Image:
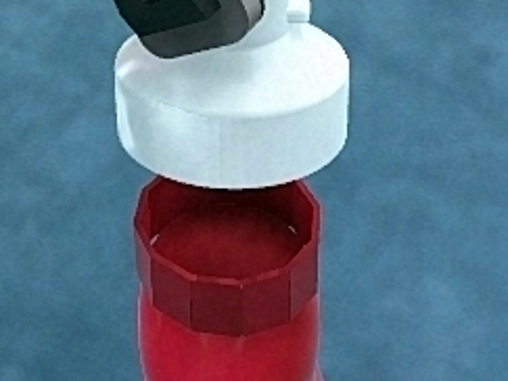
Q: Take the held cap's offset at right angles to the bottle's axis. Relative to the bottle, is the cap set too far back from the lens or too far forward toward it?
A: Too far back from the lens, 1.4 mm.

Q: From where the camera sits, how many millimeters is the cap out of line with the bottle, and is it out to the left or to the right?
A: 1.3 mm, to the right

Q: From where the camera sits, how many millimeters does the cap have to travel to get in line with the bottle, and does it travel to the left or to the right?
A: 1.3 mm, to the left

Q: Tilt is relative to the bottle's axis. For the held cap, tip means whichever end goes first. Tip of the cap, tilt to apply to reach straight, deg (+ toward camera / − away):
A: -9°
